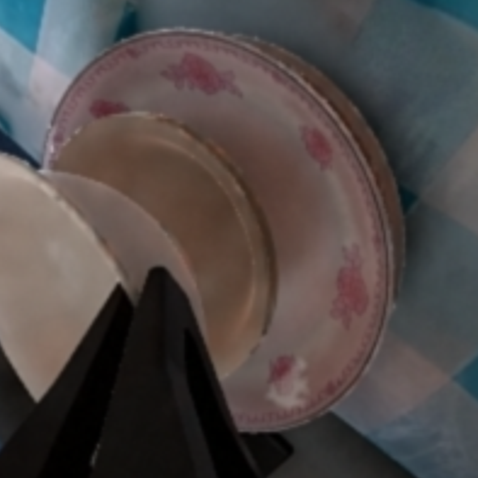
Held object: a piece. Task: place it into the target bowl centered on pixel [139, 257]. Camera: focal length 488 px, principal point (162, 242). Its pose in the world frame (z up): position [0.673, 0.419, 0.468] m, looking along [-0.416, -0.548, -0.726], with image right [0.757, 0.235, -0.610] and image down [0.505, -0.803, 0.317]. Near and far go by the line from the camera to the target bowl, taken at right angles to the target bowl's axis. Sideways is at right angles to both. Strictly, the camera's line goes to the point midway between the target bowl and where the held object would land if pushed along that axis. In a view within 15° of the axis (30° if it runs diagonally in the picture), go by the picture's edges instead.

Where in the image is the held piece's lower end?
(150, 272)

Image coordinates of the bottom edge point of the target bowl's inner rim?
(203, 374)

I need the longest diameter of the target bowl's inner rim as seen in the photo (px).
266

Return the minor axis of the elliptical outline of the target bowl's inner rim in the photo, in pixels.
187

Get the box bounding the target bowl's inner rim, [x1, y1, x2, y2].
[52, 123, 258, 375]

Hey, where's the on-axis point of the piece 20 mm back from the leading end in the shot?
(107, 298)

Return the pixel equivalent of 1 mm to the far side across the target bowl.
1.7

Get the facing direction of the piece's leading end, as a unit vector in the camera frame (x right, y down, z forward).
[0.71, -0.40, 0.58]

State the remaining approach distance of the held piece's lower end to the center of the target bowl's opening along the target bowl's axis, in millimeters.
14.1 mm

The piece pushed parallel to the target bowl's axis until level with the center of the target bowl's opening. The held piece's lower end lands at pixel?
(174, 259)

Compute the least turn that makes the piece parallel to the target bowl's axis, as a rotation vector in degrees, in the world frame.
[-10, 6, 0]

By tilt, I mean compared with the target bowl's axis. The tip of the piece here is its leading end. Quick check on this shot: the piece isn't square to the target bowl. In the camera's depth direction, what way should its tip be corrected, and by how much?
Away from the camera, 11.1°

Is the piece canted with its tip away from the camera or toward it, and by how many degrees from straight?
Tip toward the camera, 11.1°

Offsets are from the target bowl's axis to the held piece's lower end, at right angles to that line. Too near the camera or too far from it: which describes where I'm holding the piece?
Too near the camera.

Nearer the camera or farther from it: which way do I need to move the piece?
Farther from it.

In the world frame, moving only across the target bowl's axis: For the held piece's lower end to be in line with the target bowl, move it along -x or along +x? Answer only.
-x

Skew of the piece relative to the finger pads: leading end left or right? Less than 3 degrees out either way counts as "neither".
Right

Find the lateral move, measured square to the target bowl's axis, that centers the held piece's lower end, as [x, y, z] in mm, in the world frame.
[-15.1, -9.2, 0.0]

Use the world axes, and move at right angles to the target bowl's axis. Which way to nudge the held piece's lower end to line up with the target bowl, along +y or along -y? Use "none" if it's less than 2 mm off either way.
-y

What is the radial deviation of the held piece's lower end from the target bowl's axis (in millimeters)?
17.7
